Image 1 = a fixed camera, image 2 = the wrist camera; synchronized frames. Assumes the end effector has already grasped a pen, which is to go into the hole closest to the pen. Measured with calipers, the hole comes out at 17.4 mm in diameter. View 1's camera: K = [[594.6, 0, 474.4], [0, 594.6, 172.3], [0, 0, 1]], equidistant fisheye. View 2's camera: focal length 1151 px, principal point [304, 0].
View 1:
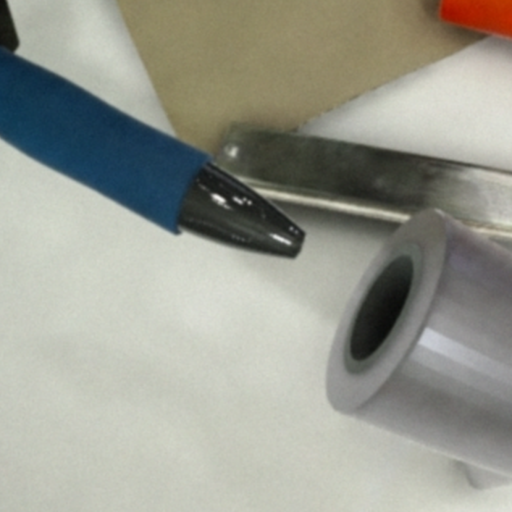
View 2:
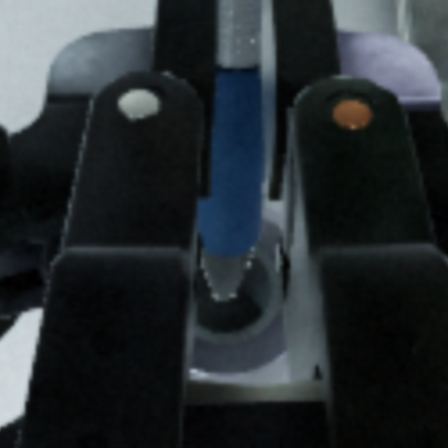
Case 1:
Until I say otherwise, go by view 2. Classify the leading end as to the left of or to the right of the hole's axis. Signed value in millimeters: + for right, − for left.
0
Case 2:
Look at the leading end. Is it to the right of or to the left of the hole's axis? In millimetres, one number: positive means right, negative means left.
0
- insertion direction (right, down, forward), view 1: [0.79, 0.51, 0.35]
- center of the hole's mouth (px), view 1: [380, 307]
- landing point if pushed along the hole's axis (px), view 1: [403, 301]
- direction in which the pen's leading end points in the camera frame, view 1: [0.89, 0.42, 0.15]
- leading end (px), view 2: [223, 291]
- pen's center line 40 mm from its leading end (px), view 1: [52, 118]
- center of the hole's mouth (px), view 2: [225, 288]
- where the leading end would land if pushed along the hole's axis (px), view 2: [221, 328]
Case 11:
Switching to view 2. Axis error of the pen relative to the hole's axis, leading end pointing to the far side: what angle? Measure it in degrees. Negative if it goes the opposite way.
-14
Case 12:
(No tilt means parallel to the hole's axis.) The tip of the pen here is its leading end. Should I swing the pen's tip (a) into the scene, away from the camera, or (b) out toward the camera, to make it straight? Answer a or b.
a
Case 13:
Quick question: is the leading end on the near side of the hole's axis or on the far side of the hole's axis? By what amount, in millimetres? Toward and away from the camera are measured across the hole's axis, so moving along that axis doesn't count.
near side, 8 mm
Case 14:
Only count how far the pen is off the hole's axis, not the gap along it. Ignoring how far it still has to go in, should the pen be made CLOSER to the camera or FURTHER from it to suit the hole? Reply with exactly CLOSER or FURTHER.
FURTHER
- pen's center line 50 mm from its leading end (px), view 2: [236, 70]
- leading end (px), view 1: [301, 247]
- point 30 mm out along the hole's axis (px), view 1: [196, 205]
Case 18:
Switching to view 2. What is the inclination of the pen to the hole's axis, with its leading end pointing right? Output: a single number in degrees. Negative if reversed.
0
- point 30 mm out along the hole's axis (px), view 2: [229, 209]
